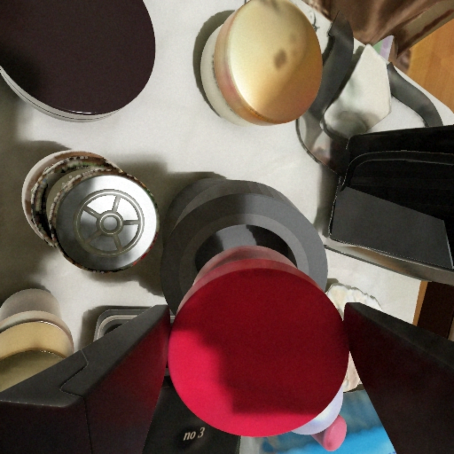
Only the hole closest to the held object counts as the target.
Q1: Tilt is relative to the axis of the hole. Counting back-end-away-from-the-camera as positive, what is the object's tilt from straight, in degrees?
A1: -6 degrees
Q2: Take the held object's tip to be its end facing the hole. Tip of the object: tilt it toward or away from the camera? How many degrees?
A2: Toward, 6°
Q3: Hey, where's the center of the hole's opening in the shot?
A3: (244, 276)
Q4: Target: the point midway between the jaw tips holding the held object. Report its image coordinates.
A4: (252, 320)
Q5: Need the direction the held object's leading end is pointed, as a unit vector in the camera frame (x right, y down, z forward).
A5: [0.00, -0.17, 0.99]
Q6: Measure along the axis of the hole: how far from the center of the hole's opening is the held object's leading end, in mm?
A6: 25 mm
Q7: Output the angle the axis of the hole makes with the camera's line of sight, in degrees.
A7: 24°
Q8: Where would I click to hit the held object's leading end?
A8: (248, 301)
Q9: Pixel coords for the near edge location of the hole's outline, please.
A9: (237, 225)
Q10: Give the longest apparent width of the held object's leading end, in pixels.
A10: 116 px
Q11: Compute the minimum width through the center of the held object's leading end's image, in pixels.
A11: 109 px
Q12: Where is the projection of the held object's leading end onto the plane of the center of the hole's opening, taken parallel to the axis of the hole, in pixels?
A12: (245, 276)
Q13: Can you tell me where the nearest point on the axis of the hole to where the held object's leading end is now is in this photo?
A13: (247, 300)
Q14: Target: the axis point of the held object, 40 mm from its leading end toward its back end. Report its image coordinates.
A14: (257, 351)
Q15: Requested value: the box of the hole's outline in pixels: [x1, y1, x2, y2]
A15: [190, 224, 297, 324]
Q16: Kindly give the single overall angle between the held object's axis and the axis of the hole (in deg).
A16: 6°
